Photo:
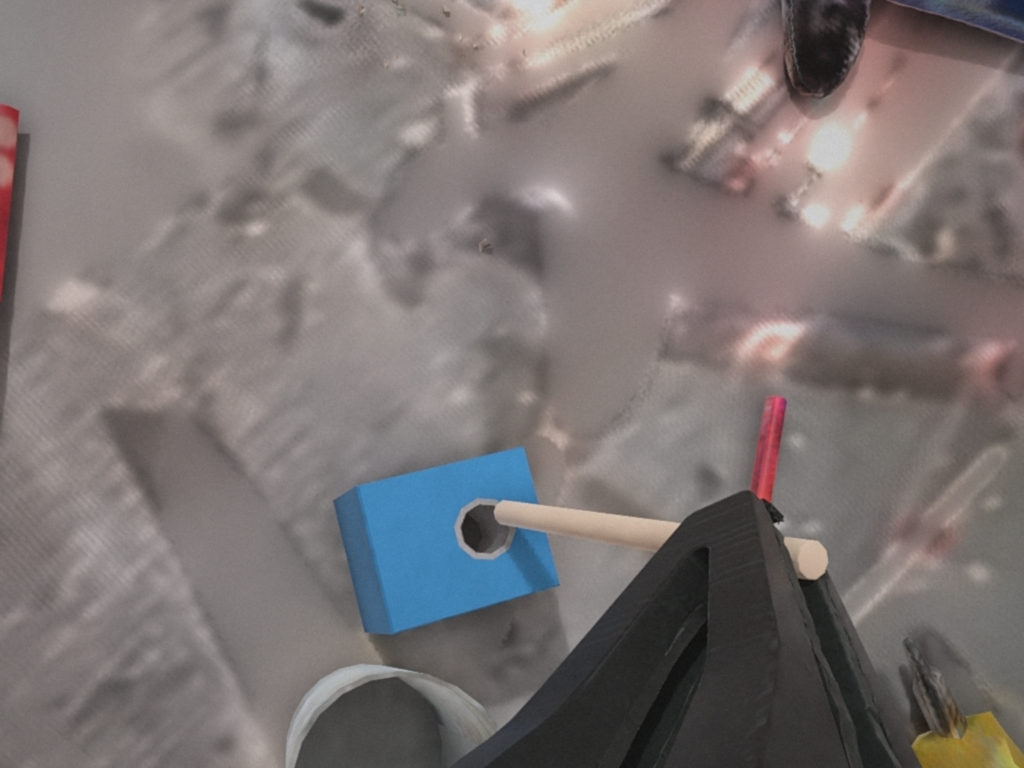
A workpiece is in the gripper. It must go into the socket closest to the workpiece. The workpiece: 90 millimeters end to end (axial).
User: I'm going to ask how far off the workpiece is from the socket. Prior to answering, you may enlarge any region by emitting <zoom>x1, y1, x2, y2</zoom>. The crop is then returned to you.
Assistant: <zoom>430, 430, 590, 590</zoom>
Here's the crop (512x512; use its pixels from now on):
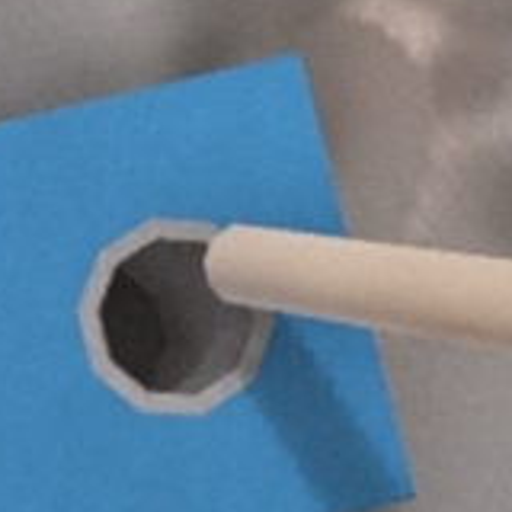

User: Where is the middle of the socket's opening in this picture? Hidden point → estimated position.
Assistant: (176, 316)

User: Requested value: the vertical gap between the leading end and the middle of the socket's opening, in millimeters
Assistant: 5

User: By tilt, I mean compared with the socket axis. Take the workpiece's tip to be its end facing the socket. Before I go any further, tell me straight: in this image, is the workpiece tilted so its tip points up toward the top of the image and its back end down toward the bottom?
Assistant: Yes

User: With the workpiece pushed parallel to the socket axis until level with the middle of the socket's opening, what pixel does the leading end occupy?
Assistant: (210, 271)

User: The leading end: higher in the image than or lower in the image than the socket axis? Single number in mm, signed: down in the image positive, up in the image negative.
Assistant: -2

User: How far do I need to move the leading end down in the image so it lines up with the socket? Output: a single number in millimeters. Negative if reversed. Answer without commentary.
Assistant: 2

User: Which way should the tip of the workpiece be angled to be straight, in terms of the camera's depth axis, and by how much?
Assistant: Away from the camera, 4°

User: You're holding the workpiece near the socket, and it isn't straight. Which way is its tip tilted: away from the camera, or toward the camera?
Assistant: toward

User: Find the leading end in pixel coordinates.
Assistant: (237, 263)

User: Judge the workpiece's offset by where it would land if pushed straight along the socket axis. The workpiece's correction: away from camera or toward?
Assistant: Toward the camera.

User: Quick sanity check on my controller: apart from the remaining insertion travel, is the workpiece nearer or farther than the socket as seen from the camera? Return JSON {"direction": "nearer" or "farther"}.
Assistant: {"direction": "farther"}

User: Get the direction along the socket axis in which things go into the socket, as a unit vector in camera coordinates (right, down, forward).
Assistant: [-0.32, 0.20, 0.93]

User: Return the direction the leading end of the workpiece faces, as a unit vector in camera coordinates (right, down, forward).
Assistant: [-0.42, 0.05, 0.91]

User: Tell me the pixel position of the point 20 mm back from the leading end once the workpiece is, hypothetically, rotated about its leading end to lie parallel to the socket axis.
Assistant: (348, 231)
